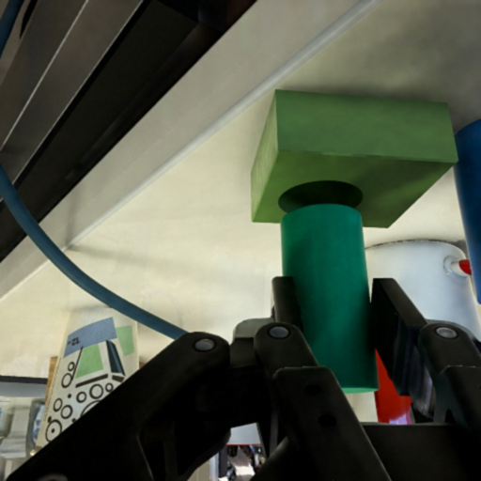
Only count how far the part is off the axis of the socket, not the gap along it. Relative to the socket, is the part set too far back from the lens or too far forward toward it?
Too far back from the lens, 5 mm.
